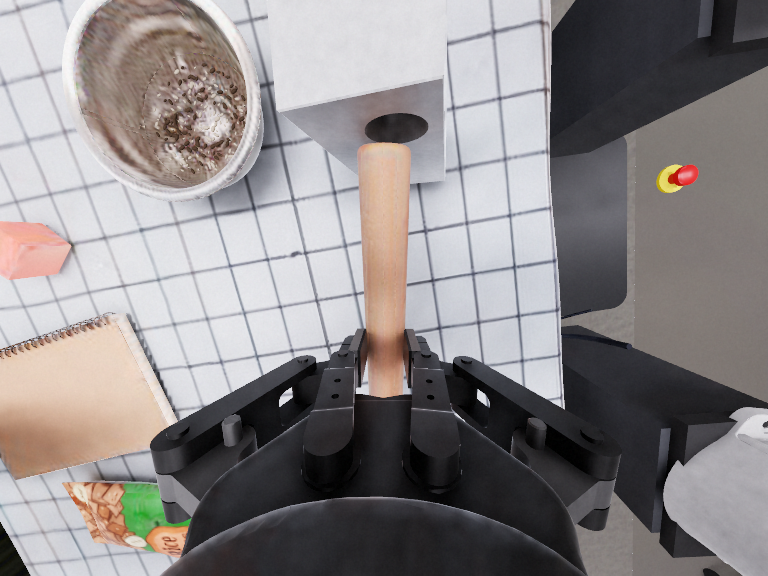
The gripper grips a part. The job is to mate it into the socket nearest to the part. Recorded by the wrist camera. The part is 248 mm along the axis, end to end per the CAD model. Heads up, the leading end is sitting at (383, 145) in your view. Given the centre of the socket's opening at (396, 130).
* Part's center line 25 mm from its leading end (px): (384, 199)
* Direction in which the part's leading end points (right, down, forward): [-0.01, -0.92, -0.39]
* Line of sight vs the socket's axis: 65°
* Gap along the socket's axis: 4.5 mm
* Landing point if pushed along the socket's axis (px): (383, 135)
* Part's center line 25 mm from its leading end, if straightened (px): (384, 198)
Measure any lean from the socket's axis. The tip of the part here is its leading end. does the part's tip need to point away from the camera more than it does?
yes
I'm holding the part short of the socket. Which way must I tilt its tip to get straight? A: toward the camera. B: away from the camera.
B
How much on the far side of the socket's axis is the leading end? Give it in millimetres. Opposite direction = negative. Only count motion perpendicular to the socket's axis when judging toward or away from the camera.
4.6
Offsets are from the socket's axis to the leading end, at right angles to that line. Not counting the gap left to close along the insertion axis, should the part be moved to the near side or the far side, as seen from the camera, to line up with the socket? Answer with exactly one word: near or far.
near
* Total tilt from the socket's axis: 13°
